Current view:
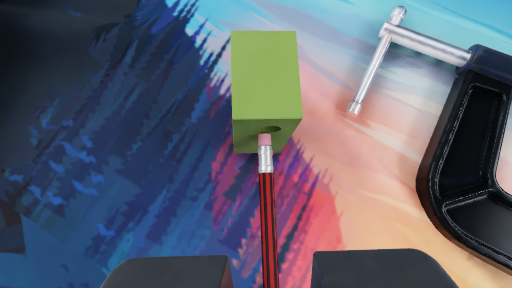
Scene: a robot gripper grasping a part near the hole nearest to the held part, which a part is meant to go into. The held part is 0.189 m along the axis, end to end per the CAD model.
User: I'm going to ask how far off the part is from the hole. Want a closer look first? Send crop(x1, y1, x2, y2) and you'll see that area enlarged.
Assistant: crop(220, 100, 320, 200)
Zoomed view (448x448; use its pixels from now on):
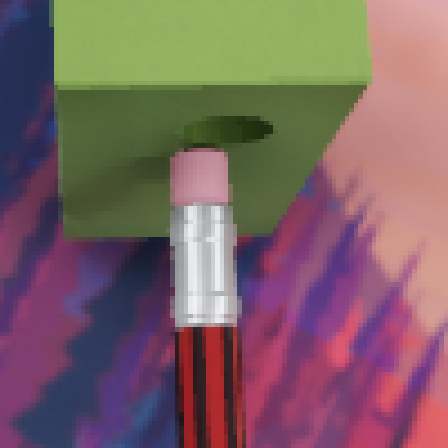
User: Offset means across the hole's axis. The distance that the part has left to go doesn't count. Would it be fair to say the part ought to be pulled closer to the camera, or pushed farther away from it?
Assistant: pulled
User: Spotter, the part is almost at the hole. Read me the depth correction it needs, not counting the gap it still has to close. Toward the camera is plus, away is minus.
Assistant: +6.1 mm
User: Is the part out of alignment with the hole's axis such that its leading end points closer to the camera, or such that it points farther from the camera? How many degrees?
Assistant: Closer, 3°
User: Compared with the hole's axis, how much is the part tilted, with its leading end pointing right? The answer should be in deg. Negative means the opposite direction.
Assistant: 0
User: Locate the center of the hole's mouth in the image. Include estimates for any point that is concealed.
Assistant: [225, 131]
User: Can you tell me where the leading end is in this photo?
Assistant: [199, 153]
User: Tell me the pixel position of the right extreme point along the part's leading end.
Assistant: [227, 152]
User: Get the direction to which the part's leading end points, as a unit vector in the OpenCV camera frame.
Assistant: [-0.04, -0.98, 0.20]
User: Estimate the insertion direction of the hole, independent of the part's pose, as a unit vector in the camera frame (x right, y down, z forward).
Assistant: [-0.04, -0.97, 0.25]
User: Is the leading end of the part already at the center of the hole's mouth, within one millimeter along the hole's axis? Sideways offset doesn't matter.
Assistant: Yes
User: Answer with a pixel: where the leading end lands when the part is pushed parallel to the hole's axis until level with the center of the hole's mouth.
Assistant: [198, 147]
